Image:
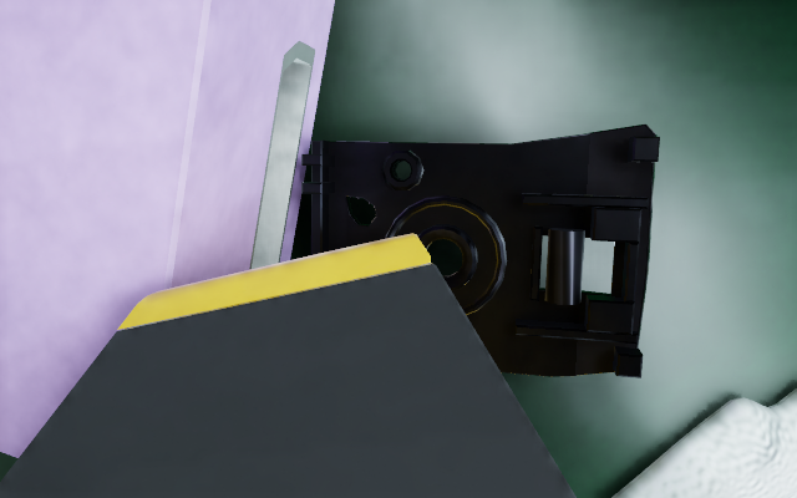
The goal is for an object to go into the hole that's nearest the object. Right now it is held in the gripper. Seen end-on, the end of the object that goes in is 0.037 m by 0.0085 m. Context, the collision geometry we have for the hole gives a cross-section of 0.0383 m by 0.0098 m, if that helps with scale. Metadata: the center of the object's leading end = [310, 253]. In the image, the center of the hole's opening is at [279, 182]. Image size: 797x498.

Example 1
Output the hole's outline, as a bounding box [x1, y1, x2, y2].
[249, 60, 310, 297]
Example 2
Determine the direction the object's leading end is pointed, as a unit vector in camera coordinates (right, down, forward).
[-0.98, -0.05, 0.20]
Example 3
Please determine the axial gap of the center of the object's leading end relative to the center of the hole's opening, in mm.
5 mm
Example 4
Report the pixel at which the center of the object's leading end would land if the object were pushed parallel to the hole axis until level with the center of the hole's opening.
[280, 245]
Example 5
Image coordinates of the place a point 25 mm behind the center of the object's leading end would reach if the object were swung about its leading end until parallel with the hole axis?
[456, 289]
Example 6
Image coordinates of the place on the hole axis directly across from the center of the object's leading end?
[311, 190]
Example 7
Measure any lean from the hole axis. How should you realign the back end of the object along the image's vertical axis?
Tilt it down
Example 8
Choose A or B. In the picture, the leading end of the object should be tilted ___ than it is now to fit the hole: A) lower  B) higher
B
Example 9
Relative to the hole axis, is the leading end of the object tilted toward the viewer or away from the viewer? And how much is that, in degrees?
0 deg
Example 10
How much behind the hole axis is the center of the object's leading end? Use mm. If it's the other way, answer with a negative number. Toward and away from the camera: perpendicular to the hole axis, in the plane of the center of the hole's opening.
6
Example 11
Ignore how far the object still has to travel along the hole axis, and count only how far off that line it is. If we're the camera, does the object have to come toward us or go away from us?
toward us
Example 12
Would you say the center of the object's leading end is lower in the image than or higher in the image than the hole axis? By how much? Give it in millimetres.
Lower, 10 mm
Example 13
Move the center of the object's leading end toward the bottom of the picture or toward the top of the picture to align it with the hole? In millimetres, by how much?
Up, 10 mm
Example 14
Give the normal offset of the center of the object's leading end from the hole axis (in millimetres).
12 mm
